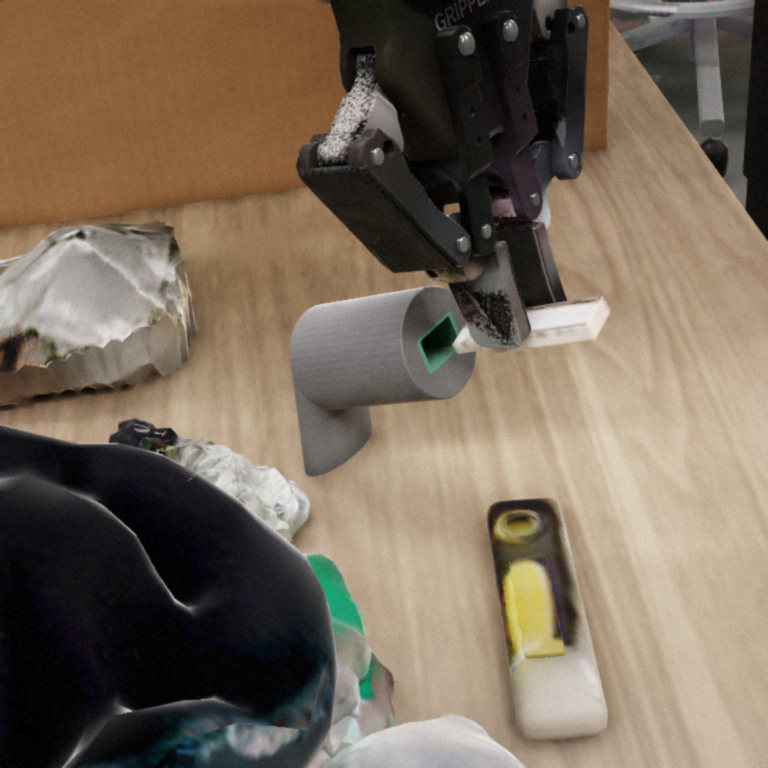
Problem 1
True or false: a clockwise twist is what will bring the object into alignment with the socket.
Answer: True
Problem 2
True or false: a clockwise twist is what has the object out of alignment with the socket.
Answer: False
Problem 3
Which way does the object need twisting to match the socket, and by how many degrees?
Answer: Clockwise, 14.7°
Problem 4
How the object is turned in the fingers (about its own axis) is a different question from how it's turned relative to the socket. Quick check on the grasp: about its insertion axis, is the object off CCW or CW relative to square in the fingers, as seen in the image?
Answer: CCW
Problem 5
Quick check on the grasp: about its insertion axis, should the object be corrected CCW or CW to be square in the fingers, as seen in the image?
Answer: CW
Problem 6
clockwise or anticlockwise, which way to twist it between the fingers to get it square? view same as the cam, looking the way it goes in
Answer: clockwise
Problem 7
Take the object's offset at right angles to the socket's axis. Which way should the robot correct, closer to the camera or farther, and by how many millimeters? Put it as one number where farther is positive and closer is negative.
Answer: -3 mm
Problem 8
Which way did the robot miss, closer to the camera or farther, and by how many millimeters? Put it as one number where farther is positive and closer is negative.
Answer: +3 mm
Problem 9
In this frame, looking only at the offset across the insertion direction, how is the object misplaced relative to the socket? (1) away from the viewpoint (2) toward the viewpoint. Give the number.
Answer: 1
